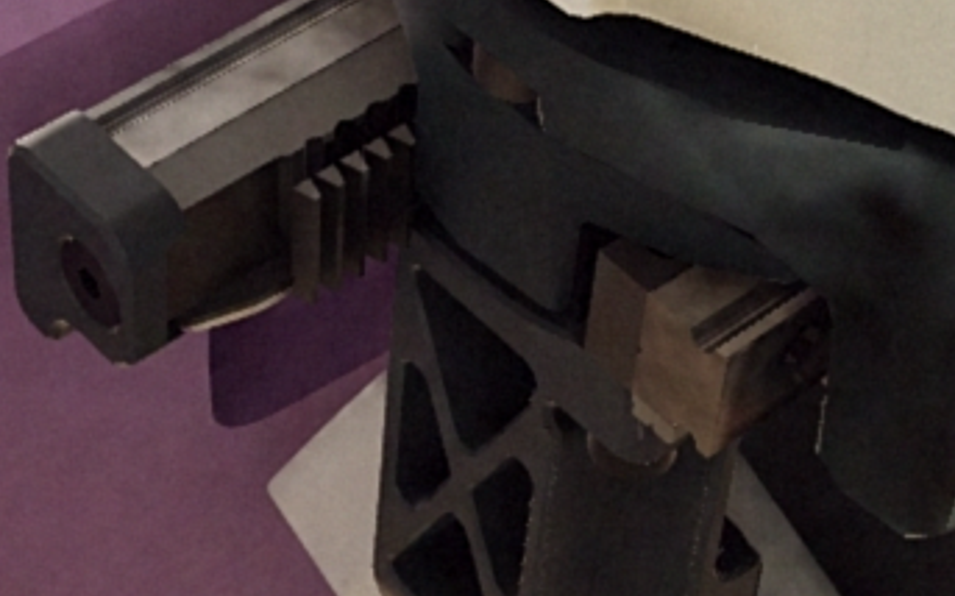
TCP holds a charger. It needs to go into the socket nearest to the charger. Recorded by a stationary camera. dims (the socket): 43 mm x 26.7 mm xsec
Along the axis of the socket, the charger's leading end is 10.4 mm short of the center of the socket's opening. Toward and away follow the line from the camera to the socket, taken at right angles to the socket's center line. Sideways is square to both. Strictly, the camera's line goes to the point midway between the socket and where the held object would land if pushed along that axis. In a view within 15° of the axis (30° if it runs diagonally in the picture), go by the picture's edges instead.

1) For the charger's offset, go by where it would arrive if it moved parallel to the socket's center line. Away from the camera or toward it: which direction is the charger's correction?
Toward the camera.
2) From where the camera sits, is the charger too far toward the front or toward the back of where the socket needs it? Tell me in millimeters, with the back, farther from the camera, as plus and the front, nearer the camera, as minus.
+4.1 mm
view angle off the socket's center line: 66°
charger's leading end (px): (422, 367)
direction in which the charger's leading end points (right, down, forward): [-0.55, -0.81, 0.19]
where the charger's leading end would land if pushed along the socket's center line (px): (353, 274)
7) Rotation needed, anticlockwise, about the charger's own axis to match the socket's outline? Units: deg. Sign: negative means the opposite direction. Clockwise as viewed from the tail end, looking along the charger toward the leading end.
8
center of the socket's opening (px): (343, 257)
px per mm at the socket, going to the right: 12.0
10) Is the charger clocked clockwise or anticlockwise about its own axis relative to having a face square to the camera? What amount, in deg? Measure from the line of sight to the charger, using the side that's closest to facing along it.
26° clockwise
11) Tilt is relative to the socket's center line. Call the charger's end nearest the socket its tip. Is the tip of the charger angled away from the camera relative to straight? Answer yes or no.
no
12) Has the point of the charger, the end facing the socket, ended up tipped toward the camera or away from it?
Toward the camera
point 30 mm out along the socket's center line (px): (550, 535)
